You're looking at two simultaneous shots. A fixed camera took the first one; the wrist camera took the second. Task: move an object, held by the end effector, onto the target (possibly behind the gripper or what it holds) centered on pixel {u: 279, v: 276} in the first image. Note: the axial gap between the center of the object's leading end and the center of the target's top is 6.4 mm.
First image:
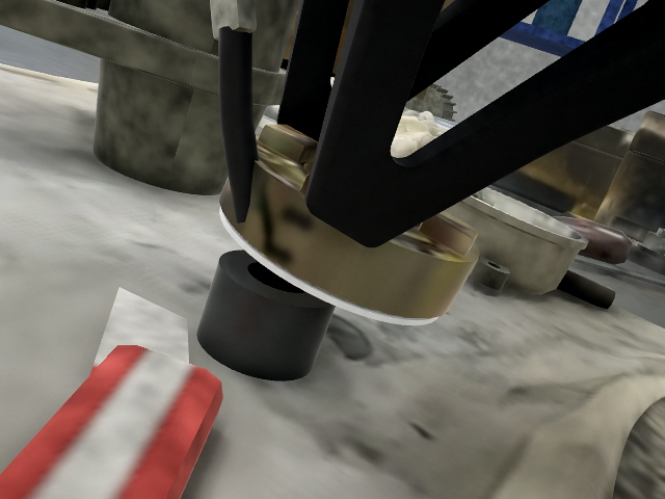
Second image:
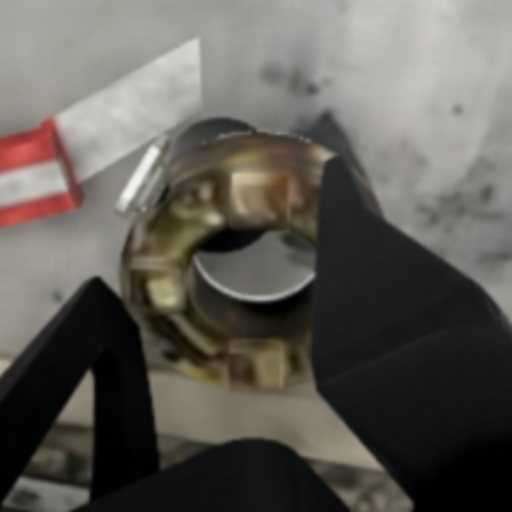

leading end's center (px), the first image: (333, 254)
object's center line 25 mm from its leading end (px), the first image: (385, 150)
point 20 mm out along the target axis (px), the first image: (310, 187)
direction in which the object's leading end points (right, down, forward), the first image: [-0.43, 0.85, 0.31]
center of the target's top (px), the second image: (217, 199)
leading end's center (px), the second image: (259, 241)
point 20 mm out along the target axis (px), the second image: (210, 240)
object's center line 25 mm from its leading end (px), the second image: (256, 314)
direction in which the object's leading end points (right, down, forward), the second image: [-0.02, -0.39, 0.92]
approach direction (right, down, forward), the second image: [-0.03, -0.29, 0.96]
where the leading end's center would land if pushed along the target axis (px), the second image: (259, 228)
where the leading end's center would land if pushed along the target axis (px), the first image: (323, 280)
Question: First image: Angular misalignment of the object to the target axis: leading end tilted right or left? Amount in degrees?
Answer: 6° left
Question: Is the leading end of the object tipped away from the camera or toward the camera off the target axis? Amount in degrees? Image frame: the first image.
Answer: 2° away
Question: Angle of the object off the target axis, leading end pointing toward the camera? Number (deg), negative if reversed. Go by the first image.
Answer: -2
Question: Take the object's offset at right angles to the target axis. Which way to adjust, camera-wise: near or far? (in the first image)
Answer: Near.
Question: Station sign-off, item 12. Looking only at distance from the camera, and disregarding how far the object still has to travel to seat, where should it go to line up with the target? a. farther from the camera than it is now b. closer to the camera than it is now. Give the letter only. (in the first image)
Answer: b
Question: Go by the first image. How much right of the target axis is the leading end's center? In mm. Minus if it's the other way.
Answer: 9
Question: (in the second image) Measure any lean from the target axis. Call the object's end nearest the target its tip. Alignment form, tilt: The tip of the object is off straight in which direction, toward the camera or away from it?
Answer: The tip is off straight by 6° toward the camera.
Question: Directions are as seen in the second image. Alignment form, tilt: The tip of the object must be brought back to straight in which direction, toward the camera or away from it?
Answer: The tip must be brought back 6° away from the camera.
